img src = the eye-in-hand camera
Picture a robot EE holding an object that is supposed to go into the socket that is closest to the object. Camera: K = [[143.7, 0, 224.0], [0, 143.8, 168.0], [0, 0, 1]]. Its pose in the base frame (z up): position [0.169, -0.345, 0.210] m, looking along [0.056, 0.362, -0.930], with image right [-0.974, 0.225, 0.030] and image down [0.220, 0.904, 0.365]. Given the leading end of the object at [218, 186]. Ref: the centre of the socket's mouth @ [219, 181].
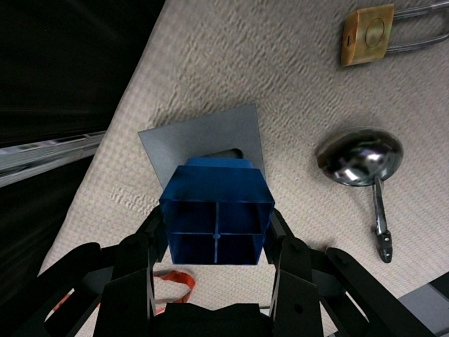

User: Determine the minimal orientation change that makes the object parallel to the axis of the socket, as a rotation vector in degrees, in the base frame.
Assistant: [7, -3, 0]
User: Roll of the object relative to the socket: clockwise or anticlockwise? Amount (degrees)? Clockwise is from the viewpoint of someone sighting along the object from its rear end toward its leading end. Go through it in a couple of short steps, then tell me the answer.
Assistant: Across its leading end, its midline runs from [188, 185] to [248, 187]
Matched to the socket, that would run from [189, 191] to [248, 180]
So it's rolled about 16° clockwise
Final answer: 16 degrees clockwise
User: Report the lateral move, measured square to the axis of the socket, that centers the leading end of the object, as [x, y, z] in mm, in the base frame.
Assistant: [-0.3, -0.1, 0.0]
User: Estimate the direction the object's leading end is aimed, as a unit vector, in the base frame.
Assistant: [-0.05, -0.12, -0.99]
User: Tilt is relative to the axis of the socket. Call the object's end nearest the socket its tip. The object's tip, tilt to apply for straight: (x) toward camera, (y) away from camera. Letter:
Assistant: y
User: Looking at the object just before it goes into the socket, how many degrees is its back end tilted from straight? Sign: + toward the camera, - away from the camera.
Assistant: -7°
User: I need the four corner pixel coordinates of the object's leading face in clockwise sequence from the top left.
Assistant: [185, 156], [253, 159], [245, 209], [190, 208]
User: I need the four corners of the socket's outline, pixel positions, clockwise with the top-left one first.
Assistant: [181, 160], [242, 146], [252, 199], [199, 210]
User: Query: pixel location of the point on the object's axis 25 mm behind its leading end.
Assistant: [217, 203]
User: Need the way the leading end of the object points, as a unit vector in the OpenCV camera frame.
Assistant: [-0.01, -0.48, 0.88]
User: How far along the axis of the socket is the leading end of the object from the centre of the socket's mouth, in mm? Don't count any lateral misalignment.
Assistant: 10.0 mm
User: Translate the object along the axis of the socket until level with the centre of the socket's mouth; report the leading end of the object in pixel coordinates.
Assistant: [218, 181]
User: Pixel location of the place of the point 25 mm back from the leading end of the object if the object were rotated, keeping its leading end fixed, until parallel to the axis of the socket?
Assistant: [218, 200]
